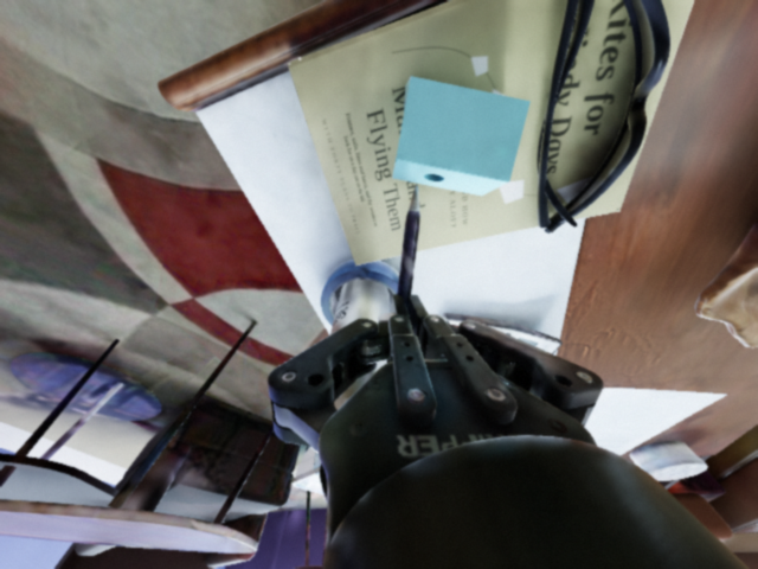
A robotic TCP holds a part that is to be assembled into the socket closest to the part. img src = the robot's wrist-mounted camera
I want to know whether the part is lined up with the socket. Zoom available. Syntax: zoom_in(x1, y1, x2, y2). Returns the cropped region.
zoom_in(360, 150, 480, 270)
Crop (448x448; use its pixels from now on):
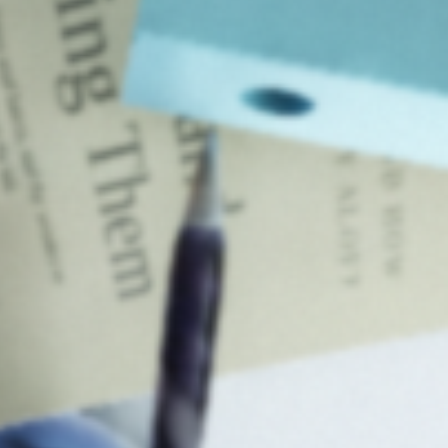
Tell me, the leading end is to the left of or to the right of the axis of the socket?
Left
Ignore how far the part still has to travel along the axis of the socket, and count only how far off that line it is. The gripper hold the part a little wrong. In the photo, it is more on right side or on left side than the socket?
Left side
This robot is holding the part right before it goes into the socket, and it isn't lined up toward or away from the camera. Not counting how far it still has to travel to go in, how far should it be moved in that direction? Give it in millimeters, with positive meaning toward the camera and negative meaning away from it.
+8 mm
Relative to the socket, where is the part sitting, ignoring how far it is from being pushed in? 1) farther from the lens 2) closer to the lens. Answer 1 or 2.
1
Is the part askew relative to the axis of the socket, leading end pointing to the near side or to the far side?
Near side
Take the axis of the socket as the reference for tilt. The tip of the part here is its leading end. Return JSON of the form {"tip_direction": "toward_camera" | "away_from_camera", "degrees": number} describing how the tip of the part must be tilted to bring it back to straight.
{"tip_direction": "away_from_camera", "degrees": 14}
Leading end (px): x=212, y=129
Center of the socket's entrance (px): x=276, y=102
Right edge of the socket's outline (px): x=314, y=108
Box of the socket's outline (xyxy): [238, 88, 314, 115]
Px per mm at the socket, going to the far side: 2.3
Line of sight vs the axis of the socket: 72 degrees
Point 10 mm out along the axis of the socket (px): x=262, y=169
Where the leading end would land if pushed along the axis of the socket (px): x=216, y=111
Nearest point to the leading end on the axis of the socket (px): x=272, y=122
